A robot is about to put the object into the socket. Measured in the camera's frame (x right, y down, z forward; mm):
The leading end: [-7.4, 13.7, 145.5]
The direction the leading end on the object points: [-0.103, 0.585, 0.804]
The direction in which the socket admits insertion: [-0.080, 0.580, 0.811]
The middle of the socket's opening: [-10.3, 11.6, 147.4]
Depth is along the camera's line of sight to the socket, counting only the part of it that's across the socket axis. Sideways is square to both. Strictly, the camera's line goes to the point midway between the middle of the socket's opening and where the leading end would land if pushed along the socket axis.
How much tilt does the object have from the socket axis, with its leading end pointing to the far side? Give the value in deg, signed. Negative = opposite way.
0

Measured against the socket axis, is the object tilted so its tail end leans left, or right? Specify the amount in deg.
Right, 1 degree

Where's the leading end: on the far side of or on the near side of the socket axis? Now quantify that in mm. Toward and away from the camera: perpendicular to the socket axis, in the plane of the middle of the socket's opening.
Near side, 2.7 mm

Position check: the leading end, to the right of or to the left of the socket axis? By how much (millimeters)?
Right, 2.9 mm
